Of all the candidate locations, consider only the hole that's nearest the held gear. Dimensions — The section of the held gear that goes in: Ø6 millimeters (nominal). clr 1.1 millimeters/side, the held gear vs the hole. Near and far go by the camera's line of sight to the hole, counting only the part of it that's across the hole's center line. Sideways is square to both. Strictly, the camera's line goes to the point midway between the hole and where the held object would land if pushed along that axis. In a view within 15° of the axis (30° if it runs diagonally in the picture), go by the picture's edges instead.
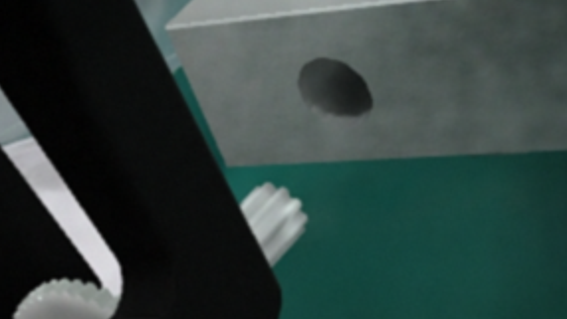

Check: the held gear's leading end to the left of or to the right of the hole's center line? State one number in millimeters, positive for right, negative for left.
3

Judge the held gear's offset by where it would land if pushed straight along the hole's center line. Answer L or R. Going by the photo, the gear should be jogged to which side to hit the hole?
L

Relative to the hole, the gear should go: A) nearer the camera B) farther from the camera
A

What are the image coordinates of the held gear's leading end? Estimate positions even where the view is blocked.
(280, 209)

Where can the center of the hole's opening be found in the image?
(334, 93)

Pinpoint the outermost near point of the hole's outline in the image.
(354, 69)

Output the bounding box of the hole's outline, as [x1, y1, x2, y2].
[297, 57, 372, 128]

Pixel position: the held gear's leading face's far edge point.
(267, 224)

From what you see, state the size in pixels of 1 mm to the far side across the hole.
7.4

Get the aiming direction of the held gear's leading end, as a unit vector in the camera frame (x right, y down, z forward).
[0.54, -0.52, 0.66]

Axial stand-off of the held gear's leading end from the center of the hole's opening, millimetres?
14 mm
